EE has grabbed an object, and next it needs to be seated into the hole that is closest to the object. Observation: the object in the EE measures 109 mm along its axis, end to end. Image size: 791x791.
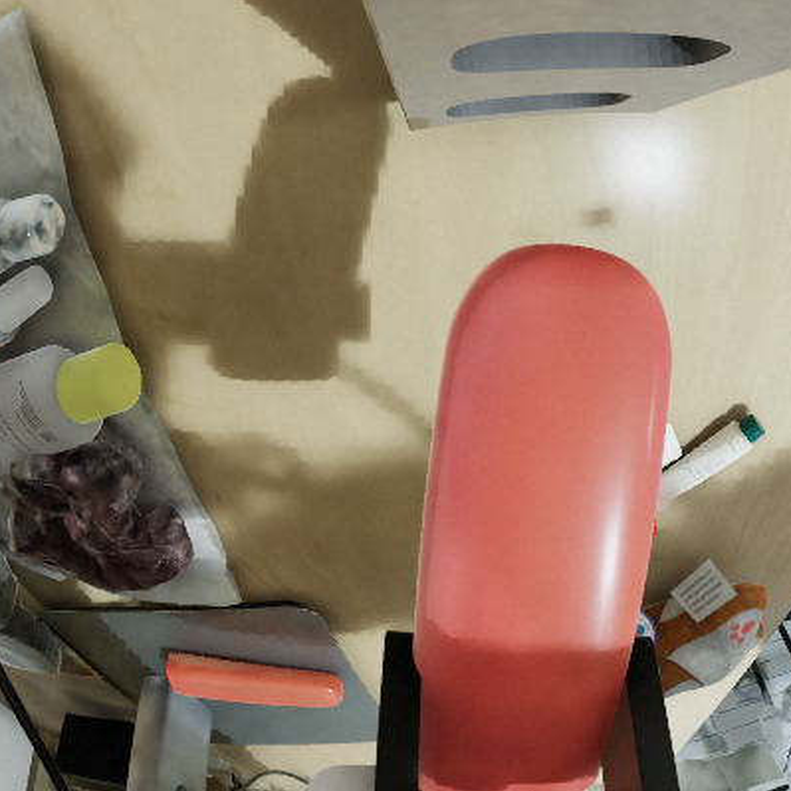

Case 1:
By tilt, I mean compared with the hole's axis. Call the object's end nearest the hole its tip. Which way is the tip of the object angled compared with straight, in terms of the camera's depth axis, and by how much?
Away from the camera, 9°
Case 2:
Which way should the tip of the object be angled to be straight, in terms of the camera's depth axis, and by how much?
Toward the camera, 9°
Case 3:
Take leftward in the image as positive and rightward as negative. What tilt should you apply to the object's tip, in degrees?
11°
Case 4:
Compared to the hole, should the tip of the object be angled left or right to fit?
Left.
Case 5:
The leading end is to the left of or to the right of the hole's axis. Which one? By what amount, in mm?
6.2 mm left
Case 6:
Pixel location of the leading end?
(571, 245)
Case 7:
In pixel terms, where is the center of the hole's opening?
(593, 52)
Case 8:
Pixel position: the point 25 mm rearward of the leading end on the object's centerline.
(553, 409)
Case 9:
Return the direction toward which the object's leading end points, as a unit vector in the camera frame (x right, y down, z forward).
[0.10, -0.96, -0.28]
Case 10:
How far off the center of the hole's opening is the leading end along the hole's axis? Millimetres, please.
28.8 mm
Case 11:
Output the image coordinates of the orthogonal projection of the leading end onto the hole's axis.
(612, 242)
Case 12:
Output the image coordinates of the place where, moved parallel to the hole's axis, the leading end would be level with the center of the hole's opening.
(550, 55)
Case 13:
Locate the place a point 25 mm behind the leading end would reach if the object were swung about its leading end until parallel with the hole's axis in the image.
(583, 402)
